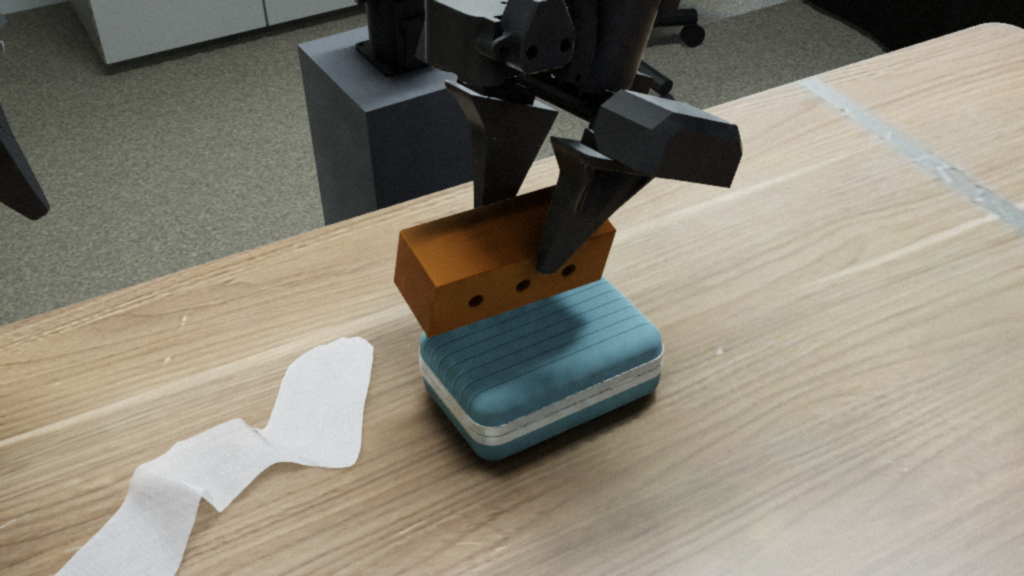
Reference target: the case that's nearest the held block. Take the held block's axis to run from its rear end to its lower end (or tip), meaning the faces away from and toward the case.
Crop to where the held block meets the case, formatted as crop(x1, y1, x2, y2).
crop(190, 6, 760, 576)
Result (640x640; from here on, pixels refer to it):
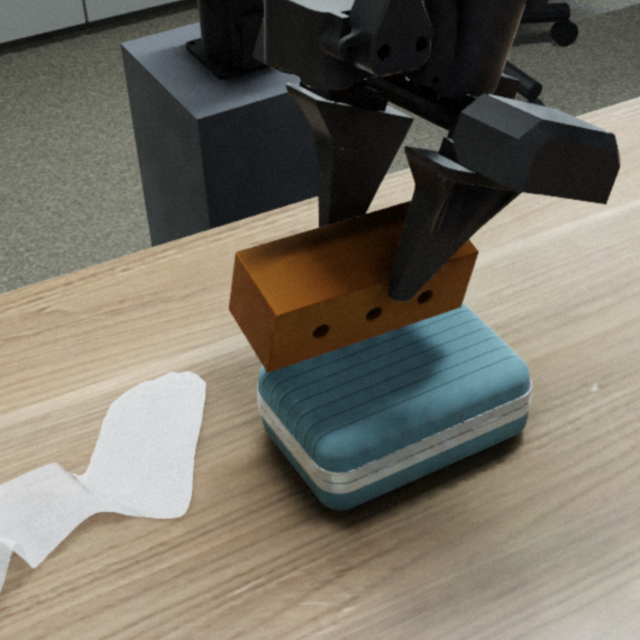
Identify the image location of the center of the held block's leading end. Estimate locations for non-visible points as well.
x=347, y=308
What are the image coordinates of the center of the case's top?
x=393, y=364
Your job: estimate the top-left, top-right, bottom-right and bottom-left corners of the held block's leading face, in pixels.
x=228, y=309, x=418, y=250, x=461, y=307, x=267, y=373
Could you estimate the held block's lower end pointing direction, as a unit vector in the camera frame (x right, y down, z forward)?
[-0.15, 0.65, 0.75]
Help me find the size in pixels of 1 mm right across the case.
2.1
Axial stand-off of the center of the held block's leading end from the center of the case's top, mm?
28.6 mm
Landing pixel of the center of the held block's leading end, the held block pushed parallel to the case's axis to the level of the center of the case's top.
x=349, y=355
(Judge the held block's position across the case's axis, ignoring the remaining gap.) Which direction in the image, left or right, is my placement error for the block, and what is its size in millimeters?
Left, 21.2 mm
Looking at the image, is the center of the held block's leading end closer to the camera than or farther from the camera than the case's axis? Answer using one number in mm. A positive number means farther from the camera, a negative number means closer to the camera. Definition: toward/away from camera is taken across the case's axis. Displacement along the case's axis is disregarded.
+7.3
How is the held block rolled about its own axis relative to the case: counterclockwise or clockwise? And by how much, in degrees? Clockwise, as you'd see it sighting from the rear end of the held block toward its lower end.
0°
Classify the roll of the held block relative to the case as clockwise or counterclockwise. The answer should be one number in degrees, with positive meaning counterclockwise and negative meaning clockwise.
0
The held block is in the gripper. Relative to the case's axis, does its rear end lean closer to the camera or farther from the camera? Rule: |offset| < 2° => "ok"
closer
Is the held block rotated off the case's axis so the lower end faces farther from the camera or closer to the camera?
farther
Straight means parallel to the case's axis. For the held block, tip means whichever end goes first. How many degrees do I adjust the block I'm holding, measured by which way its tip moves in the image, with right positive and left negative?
10°
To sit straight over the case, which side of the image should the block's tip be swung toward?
Right
